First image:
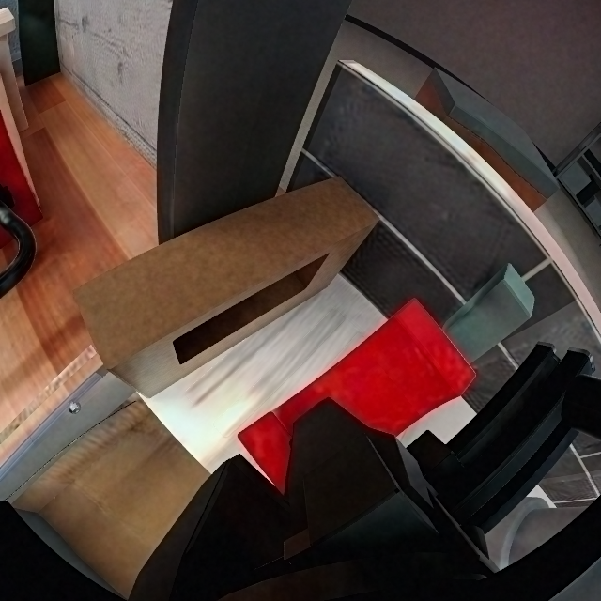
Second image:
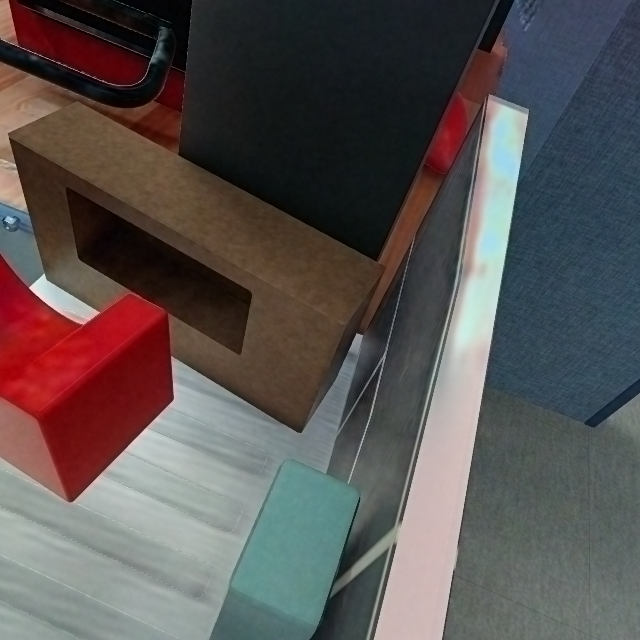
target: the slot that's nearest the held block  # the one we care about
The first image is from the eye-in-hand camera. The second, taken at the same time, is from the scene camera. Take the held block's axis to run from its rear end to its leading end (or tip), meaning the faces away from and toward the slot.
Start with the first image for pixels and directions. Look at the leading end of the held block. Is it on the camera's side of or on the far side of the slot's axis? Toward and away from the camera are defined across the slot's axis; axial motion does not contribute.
Camera's side
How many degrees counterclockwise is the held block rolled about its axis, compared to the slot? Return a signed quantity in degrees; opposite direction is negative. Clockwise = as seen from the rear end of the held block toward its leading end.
7.0
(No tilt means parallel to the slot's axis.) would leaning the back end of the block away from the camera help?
yes
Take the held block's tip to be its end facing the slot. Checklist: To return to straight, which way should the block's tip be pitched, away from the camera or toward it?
The tip should be pitched 4.3° toward the camera.
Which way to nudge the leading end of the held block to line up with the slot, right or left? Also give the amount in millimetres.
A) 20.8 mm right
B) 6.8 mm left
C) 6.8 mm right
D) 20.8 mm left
B
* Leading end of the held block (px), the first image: (326, 370)
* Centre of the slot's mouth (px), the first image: (253, 309)
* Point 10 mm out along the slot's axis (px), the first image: (269, 332)
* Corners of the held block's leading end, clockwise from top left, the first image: (234, 435), (415, 295), (379, 329), (240, 434)
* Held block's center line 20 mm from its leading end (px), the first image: (369, 424)
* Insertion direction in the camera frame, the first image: [-0.60, -0.78, 0.18]
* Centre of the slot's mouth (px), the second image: (156, 274)
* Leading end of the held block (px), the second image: (64, 300)
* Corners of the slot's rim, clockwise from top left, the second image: (64, 185), (252, 292), (240, 356), (78, 259)
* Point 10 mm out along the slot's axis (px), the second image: (132, 294)
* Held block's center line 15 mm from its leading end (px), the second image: (5, 339)
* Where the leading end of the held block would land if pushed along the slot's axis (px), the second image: (155, 230)
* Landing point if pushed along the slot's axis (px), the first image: (262, 286)
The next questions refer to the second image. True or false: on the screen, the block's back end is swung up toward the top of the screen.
True
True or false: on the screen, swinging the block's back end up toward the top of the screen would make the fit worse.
True
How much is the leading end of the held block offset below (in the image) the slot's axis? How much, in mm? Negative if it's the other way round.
-9.0
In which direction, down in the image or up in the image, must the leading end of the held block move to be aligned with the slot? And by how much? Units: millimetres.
Down, 9.0 mm
